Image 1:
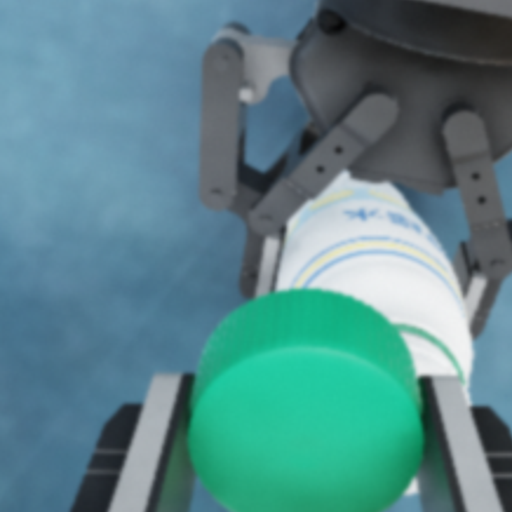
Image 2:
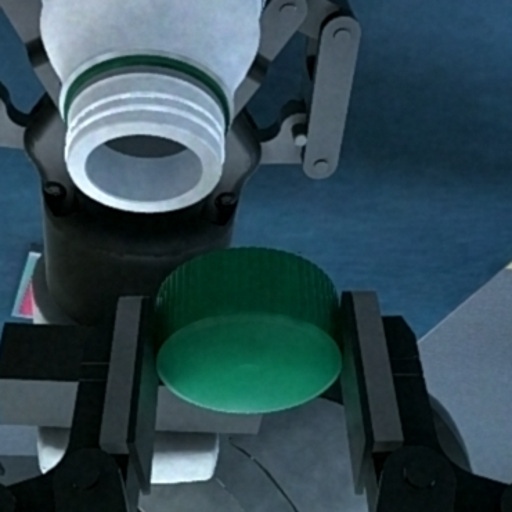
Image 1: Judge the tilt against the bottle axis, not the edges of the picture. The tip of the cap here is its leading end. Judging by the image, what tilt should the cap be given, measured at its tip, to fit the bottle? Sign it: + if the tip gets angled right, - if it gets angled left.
-2.2°

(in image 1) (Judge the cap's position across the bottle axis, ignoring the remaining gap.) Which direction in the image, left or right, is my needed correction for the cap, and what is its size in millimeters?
Right, 17.8 mm

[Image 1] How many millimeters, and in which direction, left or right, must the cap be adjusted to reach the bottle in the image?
17.8 mm, right

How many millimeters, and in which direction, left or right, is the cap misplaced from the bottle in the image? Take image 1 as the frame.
17.8 mm, left

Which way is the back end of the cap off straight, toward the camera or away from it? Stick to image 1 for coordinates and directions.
Away from the camera, by 12.8°.

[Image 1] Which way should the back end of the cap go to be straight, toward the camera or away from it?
Toward the camera, by 12.8°.

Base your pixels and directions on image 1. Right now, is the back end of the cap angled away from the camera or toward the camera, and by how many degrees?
Away from the camera, 12.8 degrees

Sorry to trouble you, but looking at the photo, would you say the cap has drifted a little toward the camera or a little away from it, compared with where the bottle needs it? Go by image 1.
toward
